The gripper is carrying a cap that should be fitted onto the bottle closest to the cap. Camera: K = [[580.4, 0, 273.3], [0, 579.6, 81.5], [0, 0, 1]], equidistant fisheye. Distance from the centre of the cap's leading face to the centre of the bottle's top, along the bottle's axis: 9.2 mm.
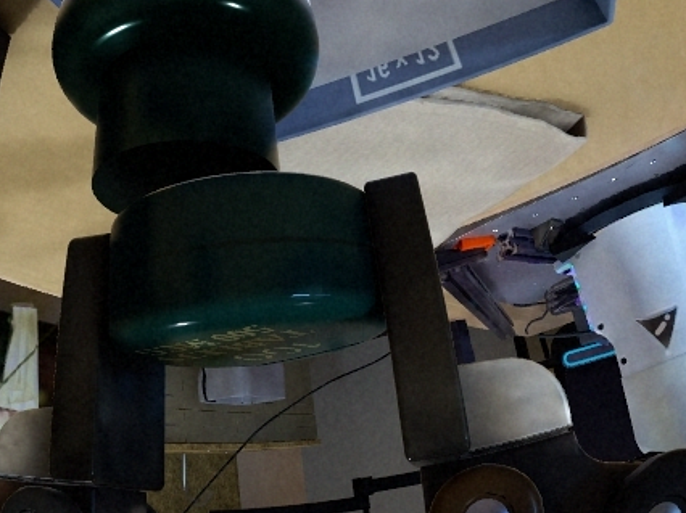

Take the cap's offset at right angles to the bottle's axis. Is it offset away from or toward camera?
Toward

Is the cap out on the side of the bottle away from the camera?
No

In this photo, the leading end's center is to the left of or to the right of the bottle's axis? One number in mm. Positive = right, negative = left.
8.6

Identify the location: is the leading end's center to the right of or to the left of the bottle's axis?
right

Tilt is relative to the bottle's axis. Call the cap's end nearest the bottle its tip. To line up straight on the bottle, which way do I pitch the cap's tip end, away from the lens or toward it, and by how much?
Away from the lens, 1.6°

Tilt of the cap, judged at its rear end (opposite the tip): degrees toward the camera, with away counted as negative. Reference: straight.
-1.6°

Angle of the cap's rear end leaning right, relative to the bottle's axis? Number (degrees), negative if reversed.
1.1

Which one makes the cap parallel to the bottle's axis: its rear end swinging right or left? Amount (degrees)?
1.1° left

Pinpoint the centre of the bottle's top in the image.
[186, 190]

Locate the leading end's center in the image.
[244, 230]

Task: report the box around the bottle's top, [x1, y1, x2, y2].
[90, 140, 281, 228]

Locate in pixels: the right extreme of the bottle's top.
[282, 186]

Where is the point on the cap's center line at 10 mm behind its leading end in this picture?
[250, 294]

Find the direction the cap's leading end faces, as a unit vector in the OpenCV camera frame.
[-0.11, -0.81, 0.58]

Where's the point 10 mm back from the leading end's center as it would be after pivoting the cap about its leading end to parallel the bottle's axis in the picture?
[249, 293]

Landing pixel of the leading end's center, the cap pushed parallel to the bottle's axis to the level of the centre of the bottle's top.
[240, 176]

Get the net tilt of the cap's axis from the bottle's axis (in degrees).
2.0
